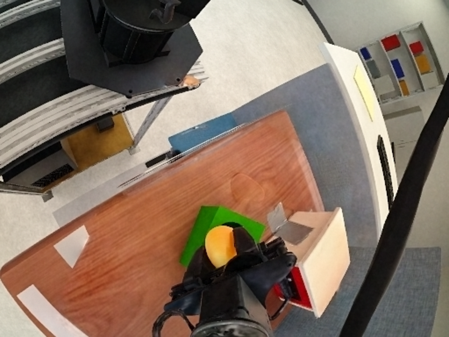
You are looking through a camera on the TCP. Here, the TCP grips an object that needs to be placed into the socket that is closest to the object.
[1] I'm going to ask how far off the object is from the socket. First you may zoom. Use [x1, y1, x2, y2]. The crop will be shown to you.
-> [170, 190, 270, 290]
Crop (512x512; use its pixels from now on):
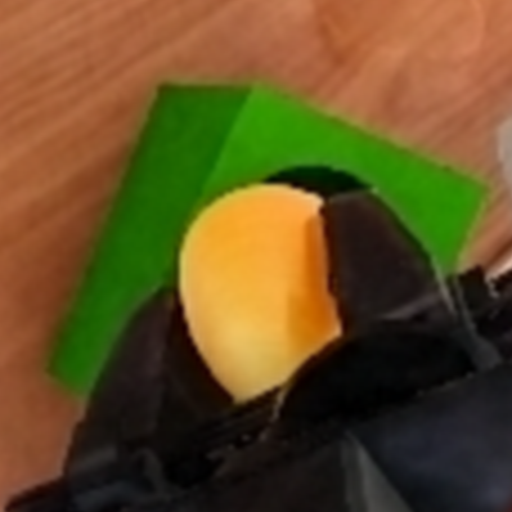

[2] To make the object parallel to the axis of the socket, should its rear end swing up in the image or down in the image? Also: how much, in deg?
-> 19° up

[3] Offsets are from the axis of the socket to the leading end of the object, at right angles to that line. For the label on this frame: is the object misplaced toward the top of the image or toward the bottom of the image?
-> Bottom

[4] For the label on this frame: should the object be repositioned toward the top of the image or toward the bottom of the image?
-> Top

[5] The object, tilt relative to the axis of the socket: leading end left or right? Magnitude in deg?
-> 2° right

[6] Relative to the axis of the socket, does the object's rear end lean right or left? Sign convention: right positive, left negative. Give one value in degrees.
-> -2
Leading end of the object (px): (269, 265)
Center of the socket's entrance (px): (313, 251)
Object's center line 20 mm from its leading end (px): (269, 311)
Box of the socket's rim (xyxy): [225, 164, 400, 336]
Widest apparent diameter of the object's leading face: 178 px
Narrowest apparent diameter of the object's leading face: 157 px
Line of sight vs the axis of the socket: 6°
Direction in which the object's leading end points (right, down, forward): [0.00, -0.06, 1.00]
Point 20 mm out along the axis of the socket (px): (320, 260)
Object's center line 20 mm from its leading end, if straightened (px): (272, 276)
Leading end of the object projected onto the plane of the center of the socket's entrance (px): (268, 260)
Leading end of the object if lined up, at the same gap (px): (317, 256)
